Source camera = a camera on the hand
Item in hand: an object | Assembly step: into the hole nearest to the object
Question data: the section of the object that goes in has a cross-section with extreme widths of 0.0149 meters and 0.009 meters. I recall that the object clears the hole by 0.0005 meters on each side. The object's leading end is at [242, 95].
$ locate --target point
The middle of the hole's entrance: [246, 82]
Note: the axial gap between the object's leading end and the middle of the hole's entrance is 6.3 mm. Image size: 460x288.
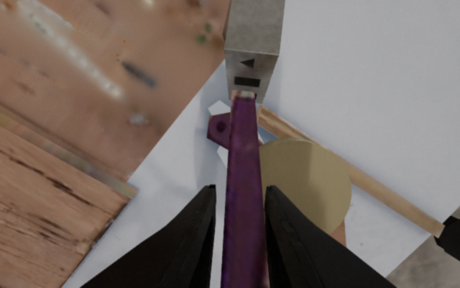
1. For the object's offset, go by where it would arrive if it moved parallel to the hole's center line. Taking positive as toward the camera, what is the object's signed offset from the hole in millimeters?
-5 mm
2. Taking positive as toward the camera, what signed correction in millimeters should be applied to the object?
+5 mm
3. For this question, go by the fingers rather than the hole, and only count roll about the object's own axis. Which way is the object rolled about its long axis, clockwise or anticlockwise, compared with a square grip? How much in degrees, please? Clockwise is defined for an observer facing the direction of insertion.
clockwise, 5°
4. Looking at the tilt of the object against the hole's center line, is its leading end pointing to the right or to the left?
left
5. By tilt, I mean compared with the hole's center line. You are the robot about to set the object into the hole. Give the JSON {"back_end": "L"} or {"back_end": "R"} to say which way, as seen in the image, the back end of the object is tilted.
{"back_end": "R"}
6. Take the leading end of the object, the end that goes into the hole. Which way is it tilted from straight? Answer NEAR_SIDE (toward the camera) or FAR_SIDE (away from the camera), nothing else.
FAR_SIDE
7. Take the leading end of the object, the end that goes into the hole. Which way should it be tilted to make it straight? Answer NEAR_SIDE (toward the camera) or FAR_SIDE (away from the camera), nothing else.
NEAR_SIDE
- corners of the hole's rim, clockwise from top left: [233, 76], [260, 79], [259, 87], [234, 84]
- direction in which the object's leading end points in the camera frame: [0.02, -0.92, 0.39]
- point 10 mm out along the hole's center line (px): [244, 97]
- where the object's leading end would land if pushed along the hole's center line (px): [243, 85]
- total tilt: 15°
